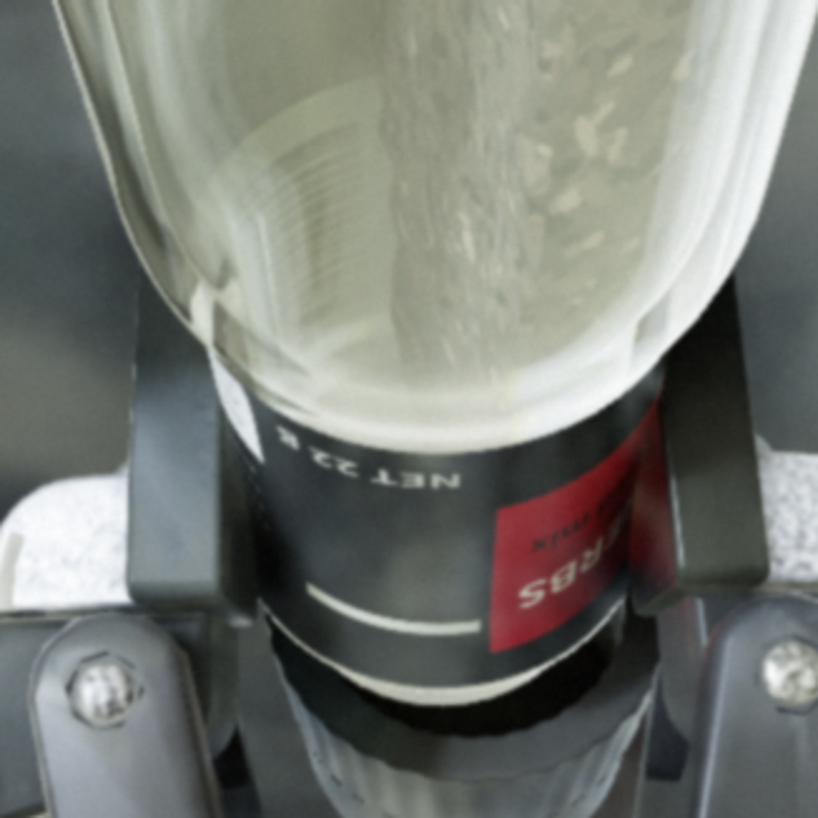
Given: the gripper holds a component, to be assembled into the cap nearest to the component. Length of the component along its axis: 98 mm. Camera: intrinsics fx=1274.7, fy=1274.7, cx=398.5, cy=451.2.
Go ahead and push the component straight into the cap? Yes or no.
No. Swing the component's rear end 4° away from the camera, pivoting on its leading end. Shift the component 3.1 mm right and 2.3 mm towards the camera. Then push it straight in.
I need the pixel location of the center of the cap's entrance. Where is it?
[467, 585]
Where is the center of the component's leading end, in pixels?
[439, 560]
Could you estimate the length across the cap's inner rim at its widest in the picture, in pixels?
357 px
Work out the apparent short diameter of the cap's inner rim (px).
307 px
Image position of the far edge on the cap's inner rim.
[469, 442]
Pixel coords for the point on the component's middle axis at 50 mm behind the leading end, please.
[440, 250]
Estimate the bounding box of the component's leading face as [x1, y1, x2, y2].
[287, 432, 592, 705]
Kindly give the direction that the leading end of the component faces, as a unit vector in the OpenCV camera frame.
[0.03, 0.54, 0.84]
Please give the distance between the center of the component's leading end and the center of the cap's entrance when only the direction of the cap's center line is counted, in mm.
1.4 mm
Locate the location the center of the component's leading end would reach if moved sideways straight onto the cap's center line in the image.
[467, 579]
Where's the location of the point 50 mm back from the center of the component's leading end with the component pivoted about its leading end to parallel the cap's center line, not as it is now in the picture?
[442, 215]
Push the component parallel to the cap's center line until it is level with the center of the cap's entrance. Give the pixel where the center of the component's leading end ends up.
[439, 567]
